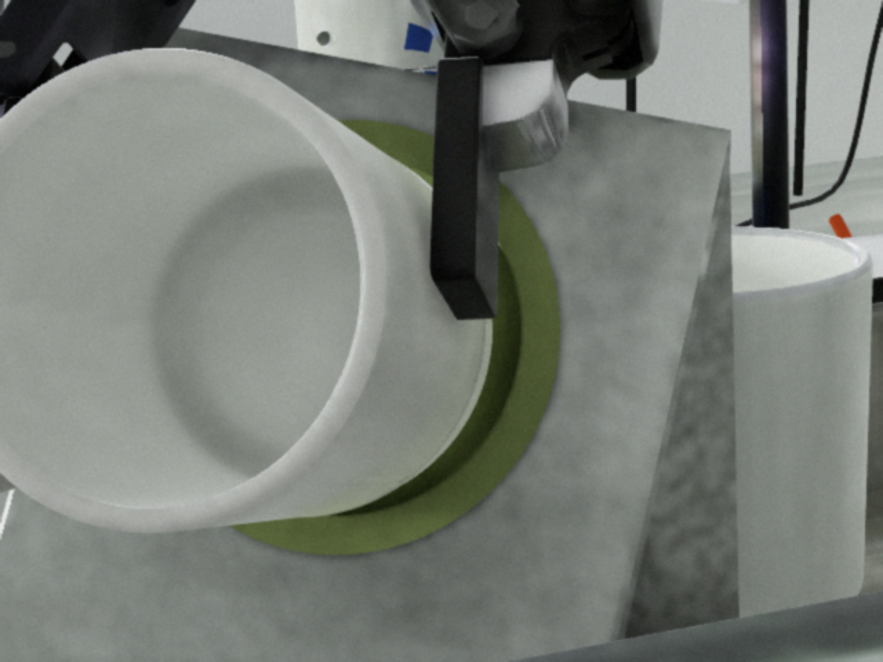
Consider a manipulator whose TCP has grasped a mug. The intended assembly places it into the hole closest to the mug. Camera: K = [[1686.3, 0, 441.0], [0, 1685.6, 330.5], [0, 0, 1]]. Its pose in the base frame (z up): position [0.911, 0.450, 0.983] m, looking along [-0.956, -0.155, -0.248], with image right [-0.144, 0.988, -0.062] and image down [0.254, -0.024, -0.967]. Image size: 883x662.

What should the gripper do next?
Swing the mug's rear end 4 deg right and 6 deg up in the image, pivoting on its leading end. Shift the mug 1.7 mm right and 0.9 mm up in the image. Then slide it straight in.
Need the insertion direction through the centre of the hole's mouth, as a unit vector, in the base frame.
[-0.91, 0.00, -0.42]
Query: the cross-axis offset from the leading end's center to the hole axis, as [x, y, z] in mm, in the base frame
[-0.4, 1.7, 0.8]
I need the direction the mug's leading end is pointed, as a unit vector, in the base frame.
[-0.94, 0.07, -0.32]
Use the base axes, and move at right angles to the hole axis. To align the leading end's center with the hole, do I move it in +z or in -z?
+z
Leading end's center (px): (323, 331)
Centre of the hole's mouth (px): (339, 332)
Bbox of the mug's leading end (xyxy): [161, 161, 493, 504]
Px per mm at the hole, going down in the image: 5.1
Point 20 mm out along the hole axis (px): (316, 313)
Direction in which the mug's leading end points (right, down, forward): [0.22, 0.07, 0.97]
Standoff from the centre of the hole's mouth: 6.5 mm
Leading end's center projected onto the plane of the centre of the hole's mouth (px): (331, 337)
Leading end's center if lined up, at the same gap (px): (332, 326)
